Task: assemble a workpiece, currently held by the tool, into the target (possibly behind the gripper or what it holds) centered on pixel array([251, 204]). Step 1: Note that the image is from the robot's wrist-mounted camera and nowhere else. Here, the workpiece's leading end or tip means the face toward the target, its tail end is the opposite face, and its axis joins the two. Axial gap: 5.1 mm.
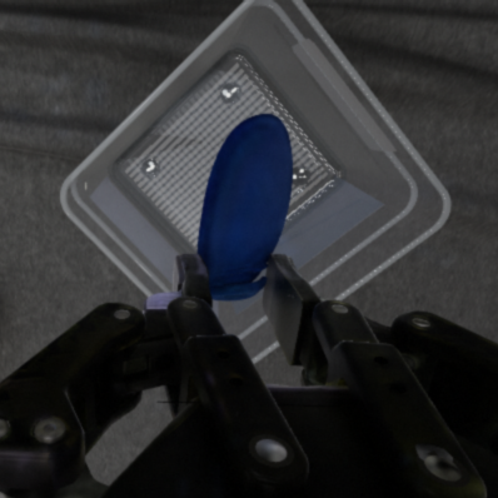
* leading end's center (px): [243, 214]
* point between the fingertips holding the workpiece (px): [231, 280]
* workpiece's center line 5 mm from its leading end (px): [247, 219]
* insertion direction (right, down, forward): [0.06, -0.34, 0.94]
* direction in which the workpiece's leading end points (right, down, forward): [0.00, -0.44, 0.90]
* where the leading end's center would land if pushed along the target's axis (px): [241, 210]
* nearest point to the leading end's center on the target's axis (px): [254, 207]
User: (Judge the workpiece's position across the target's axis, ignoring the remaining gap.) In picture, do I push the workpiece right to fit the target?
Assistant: Yes
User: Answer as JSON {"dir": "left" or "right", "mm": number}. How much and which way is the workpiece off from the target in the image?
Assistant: {"dir": "left", "mm": 3.2}
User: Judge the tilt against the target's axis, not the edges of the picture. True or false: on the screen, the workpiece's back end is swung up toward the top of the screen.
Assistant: False
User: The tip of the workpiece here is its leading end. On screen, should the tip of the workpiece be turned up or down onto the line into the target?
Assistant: down
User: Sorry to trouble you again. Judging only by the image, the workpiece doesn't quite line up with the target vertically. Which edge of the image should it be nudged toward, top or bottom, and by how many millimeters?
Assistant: Top, 2.3 mm
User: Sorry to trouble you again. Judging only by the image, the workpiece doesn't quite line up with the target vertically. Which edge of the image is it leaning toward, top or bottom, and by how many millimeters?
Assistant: Bottom, 2.3 mm
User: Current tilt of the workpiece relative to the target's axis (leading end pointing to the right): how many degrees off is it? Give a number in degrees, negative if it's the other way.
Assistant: -4
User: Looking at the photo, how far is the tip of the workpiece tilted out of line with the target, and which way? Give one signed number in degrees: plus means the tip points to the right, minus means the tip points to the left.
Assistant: -4°
